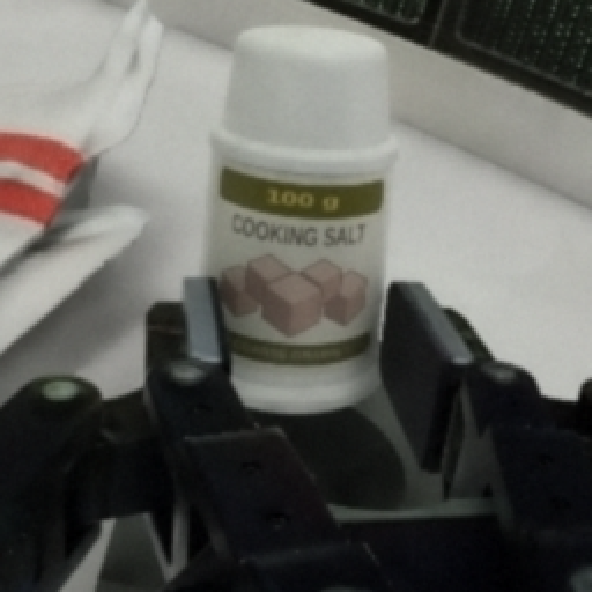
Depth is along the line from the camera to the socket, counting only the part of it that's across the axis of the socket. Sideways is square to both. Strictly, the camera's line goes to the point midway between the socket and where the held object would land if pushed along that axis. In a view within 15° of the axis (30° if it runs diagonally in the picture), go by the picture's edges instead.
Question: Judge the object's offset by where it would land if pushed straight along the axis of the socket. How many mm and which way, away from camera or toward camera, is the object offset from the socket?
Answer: 7.2 mm away from the camera.
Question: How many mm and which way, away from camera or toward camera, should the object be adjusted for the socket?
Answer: 7.2 mm toward the camera.
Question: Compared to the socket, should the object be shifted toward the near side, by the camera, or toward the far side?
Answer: Toward the near side, 7.2 mm.
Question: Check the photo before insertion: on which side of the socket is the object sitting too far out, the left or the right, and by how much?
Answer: The left, 12.2 mm
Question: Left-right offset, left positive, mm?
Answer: 12.2 mm
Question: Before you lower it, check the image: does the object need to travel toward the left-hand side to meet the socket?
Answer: No
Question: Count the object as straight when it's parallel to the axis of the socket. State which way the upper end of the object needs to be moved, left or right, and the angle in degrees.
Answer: Right, 12 degrees
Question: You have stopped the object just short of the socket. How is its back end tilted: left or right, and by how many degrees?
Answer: Left, 12°
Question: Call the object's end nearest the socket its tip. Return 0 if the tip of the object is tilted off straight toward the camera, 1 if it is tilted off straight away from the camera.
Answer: 0
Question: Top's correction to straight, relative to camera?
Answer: 7° toward the camera.
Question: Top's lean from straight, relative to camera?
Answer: 7° away from the camera.
